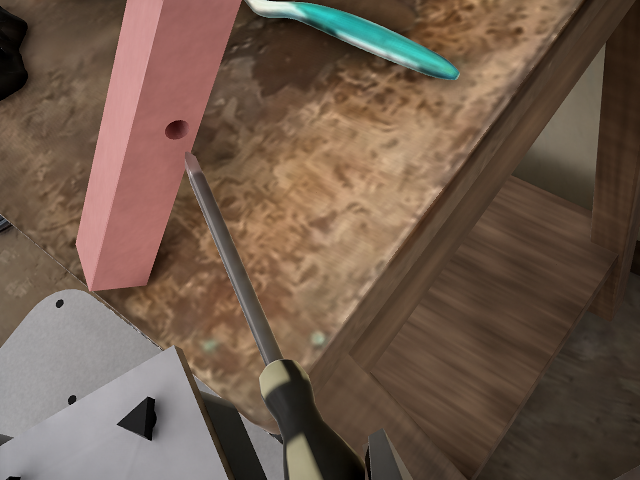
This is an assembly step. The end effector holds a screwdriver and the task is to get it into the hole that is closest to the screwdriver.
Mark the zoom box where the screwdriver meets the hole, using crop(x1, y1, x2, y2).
crop(120, 110, 240, 230)
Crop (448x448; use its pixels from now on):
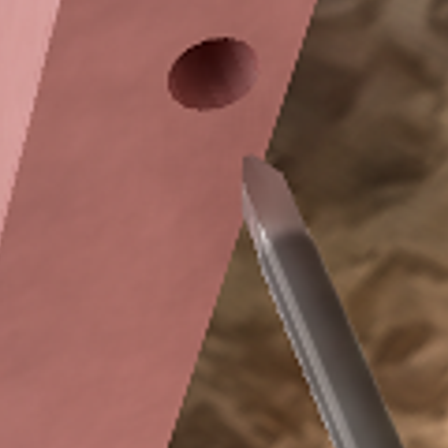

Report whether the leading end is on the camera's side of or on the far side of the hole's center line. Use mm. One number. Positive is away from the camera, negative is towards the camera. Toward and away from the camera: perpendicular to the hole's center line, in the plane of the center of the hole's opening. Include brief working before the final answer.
Leading end at (247, 158), hole at (214, 74)
Gap along the axis ≈ 8.5 mm
Pushed straight in, it lands at (220, 98)
Its miss has a component of 24.5 px away from the camera
Scale that way ≈ 7.65 px/mm
Offset = 24.5 / 7.65 = 3.2 mm
=> +3.2

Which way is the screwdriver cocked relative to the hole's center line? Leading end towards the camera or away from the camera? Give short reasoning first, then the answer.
If it were straight, the screwdriver would be seen about 47° from end-on
It's seen about 42° from end-on
Its tail end leans 47 - 42 = 5° towards the camera, so its leading end points away from the camera
=> Away

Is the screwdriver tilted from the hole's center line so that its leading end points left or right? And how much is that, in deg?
1° right

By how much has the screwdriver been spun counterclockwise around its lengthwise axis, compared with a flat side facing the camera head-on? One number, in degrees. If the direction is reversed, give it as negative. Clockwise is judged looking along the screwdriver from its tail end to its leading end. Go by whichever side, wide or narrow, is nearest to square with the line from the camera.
-17
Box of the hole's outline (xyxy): [167, 37, 259, 110]
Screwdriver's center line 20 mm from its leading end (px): (307, 300)
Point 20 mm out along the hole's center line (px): (280, 221)
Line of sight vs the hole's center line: 45°
